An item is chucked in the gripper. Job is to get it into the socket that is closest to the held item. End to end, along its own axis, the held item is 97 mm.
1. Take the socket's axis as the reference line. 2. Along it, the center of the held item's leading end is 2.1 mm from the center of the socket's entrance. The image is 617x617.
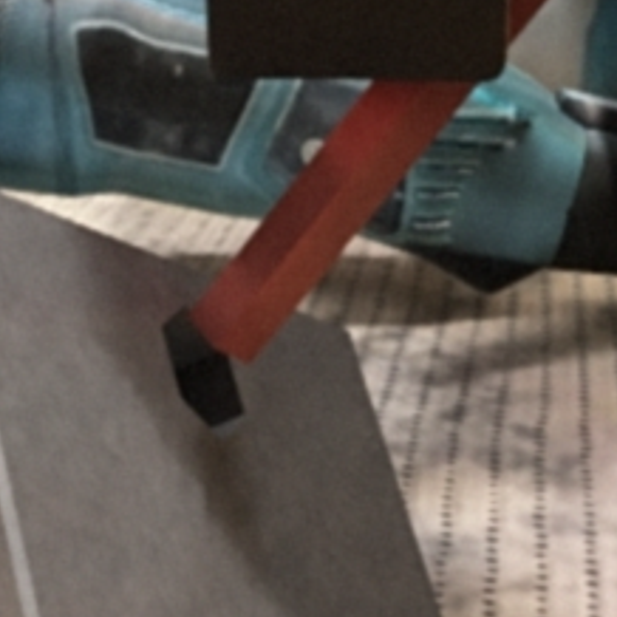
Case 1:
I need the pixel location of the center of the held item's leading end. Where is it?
x=223, y=333
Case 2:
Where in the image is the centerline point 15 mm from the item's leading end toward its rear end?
x=331, y=199
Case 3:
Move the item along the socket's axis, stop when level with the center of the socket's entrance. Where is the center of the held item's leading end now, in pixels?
x=203, y=342
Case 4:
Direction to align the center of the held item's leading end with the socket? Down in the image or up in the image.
down
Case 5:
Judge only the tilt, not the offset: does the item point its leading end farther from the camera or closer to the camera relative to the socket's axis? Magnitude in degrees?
1.5° farther
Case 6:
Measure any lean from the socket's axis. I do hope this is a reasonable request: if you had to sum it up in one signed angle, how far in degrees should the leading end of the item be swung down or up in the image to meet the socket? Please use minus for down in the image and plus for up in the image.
+25.3°
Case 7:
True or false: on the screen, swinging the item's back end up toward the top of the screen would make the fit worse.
True
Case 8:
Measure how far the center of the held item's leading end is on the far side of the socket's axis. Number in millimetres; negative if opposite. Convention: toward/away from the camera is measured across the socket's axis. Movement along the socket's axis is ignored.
2.2
